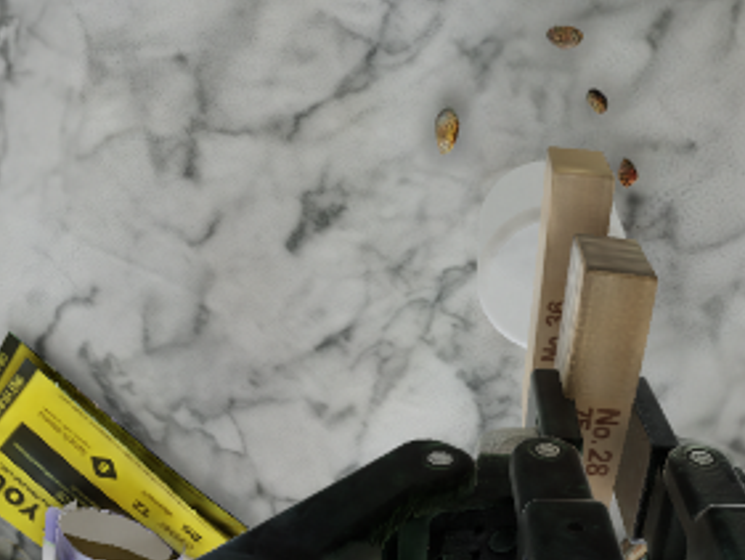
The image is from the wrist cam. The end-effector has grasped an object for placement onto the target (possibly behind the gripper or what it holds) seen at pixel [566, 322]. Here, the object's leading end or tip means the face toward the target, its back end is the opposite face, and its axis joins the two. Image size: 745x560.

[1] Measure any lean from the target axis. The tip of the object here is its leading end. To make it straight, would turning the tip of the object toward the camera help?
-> Yes
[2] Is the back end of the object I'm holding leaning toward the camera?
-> Yes.
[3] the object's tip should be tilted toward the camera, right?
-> yes
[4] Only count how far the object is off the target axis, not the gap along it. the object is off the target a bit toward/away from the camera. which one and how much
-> away, 11 mm
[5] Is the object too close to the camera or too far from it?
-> Too far
